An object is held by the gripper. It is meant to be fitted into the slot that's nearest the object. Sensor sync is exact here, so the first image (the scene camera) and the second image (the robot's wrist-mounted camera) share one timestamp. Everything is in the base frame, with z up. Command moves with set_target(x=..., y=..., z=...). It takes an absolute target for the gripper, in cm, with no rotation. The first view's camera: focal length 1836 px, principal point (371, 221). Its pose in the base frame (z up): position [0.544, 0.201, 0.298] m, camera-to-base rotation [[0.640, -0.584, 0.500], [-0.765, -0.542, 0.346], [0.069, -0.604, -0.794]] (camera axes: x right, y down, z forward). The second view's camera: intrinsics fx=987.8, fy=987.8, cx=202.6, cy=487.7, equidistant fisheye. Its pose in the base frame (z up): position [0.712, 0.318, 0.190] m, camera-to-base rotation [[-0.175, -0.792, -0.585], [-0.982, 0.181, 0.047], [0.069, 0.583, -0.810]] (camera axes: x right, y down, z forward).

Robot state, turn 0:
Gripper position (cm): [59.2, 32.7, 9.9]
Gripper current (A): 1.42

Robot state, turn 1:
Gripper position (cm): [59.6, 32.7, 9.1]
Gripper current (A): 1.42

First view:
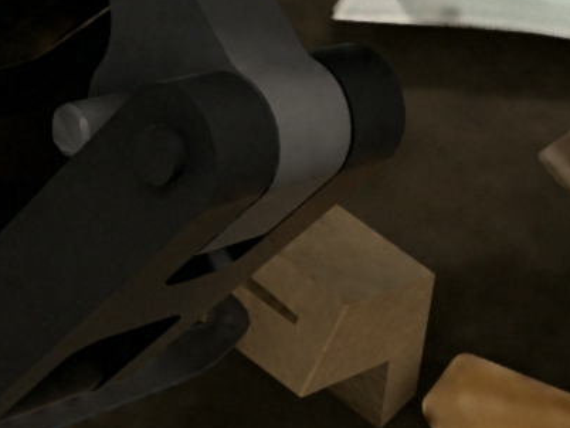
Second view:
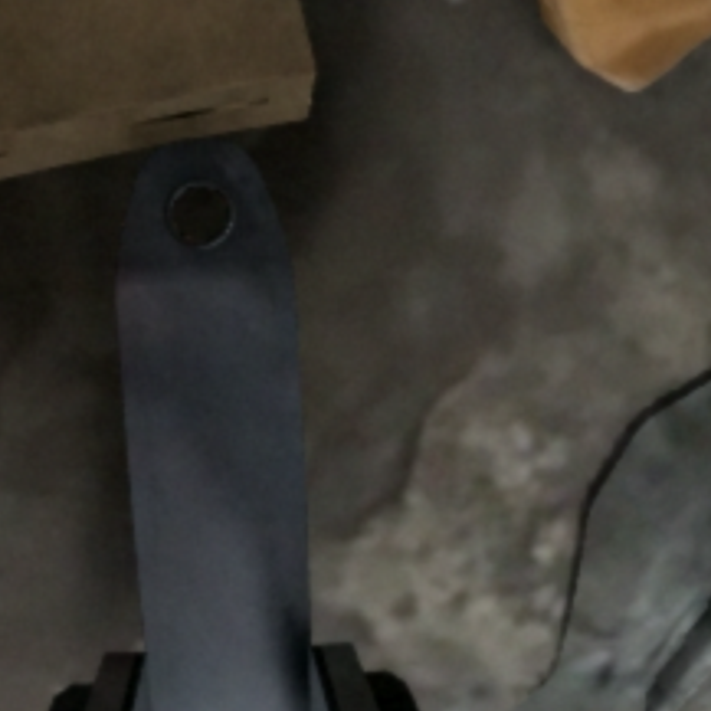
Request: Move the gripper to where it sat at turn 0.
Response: set_target(x=59.2, y=32.7, z=9.9)
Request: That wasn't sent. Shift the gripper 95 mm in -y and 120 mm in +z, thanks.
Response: set_target(x=59.6, y=23.2, z=21.1)
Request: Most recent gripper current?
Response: 1.42 A
